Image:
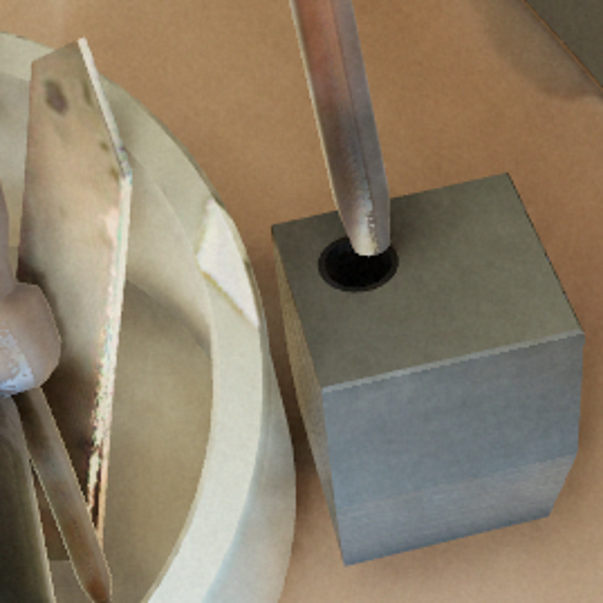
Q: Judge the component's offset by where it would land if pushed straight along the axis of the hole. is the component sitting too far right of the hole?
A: yes
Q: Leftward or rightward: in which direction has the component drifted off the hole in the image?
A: Rightward
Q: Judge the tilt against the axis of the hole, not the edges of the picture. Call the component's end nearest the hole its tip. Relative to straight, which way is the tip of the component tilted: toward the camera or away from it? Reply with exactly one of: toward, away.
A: toward
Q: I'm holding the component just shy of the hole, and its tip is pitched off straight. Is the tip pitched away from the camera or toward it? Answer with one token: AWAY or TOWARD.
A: TOWARD
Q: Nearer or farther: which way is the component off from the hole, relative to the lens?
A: Farther
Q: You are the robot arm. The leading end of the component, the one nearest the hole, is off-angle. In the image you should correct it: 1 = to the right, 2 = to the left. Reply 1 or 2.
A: 2
